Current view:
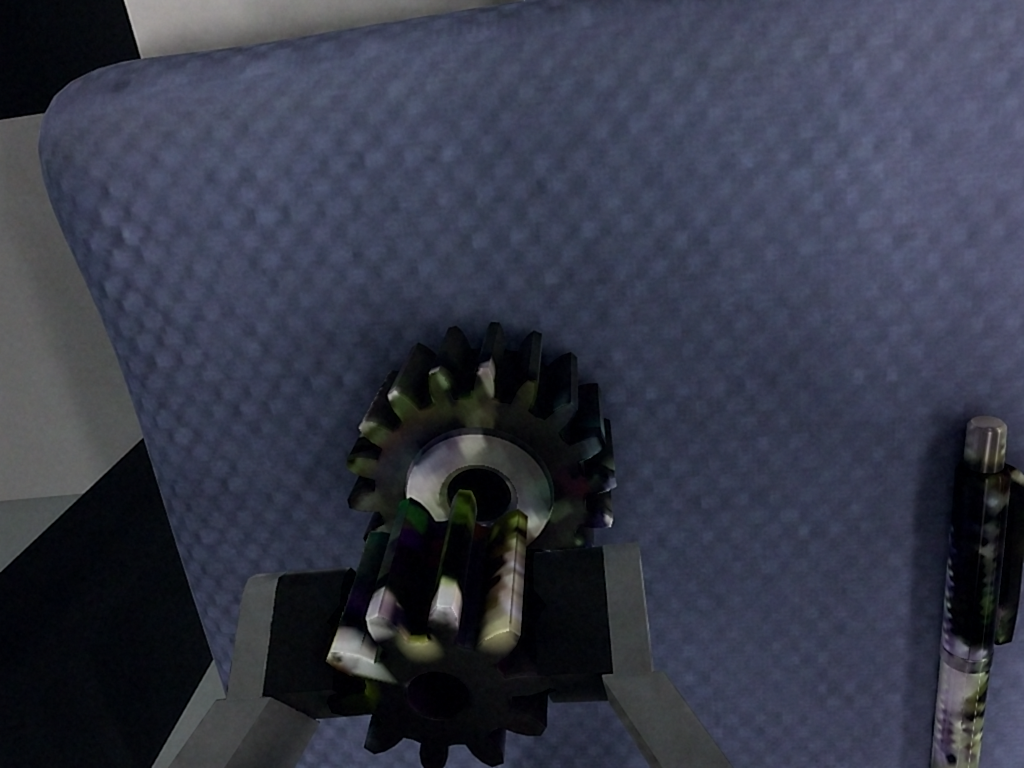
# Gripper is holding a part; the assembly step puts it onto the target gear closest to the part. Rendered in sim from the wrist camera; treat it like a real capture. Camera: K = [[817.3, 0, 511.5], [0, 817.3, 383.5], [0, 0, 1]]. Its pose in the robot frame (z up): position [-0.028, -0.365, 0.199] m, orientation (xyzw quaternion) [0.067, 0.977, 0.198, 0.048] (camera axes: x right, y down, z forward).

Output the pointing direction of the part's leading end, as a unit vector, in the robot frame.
[0.00, -0.07, -1.00]
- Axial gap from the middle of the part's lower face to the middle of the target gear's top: 23.5 mm

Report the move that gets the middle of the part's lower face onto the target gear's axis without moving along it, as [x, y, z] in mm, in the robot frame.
[-0.1, 1.9, 0.0]

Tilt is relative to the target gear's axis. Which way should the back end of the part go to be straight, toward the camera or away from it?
Toward the camera, by 4°.

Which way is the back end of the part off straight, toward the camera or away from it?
Away from the camera, by 4°.
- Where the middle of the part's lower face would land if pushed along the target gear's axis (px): [475, 490]

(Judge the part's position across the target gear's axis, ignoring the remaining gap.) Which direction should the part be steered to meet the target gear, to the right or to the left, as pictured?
It should be steered to the right.

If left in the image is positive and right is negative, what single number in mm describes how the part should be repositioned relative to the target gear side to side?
-0.8 mm
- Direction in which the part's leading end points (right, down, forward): [0.06, -0.46, 0.89]
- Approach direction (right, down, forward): [0.07, -0.39, 0.92]

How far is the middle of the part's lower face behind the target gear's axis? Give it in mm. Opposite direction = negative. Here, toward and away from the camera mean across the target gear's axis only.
-1.8

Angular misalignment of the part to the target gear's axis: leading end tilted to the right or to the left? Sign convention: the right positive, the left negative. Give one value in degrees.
-1
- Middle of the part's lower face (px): [459, 568]
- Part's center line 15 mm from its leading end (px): [447, 639]

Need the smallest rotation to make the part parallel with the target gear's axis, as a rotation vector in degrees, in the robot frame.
[4, 0, 0]

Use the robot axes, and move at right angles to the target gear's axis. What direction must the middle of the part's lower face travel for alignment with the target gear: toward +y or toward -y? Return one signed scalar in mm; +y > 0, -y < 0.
1.9
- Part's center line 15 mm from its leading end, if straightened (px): [445, 633]
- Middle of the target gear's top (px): [478, 499]
